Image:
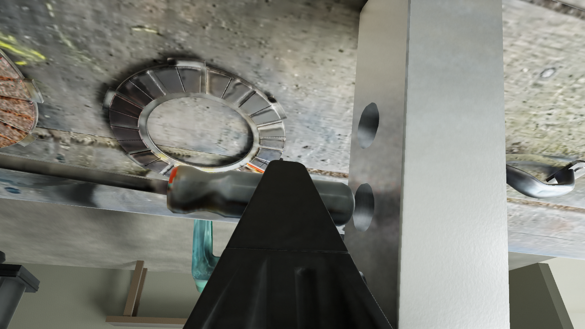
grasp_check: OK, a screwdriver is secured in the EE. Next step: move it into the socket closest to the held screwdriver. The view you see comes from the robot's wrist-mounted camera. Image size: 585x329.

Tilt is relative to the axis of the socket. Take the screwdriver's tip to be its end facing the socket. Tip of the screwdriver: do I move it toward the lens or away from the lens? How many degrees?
Away from the lens, 2°

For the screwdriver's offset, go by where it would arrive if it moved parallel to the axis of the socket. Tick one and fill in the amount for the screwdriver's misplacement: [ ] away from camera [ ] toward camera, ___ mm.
Away from camera, 3.8 mm

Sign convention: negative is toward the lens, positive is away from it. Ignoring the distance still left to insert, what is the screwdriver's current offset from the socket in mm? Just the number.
3.8

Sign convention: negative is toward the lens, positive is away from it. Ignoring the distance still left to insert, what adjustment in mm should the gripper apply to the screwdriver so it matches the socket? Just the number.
-3.8
